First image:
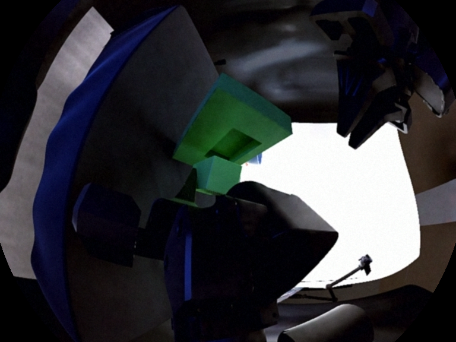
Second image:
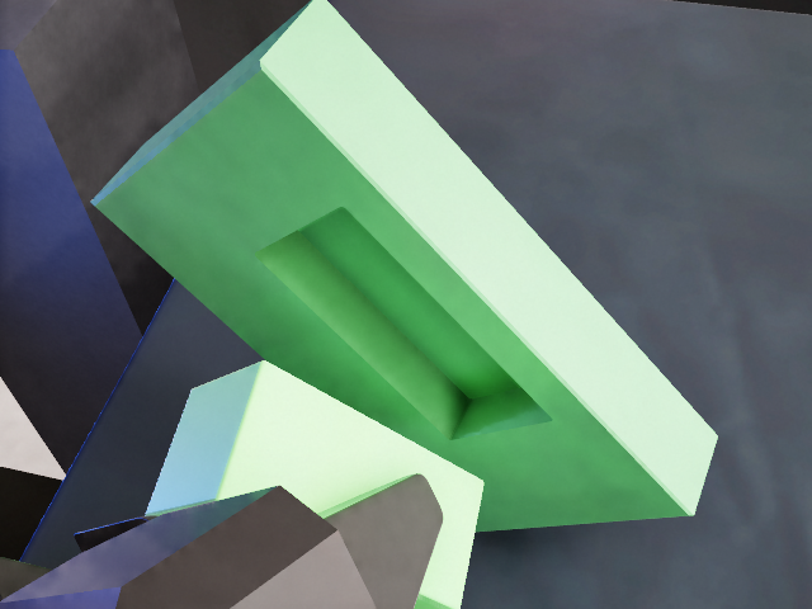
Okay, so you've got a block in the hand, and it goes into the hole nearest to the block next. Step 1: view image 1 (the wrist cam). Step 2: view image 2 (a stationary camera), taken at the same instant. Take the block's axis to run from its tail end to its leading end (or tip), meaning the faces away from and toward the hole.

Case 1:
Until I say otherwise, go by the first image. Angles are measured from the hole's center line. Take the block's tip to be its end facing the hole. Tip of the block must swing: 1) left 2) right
1
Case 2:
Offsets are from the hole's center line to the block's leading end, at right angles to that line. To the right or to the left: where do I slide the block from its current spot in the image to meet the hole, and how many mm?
To the right, 12.8 mm
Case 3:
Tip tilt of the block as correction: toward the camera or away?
As correction, the tip should be tilted 14° away from the camera.
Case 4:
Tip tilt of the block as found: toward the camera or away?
As found, the tip is tilted 14° toward the camera.
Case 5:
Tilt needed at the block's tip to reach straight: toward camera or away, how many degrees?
Away, 14°
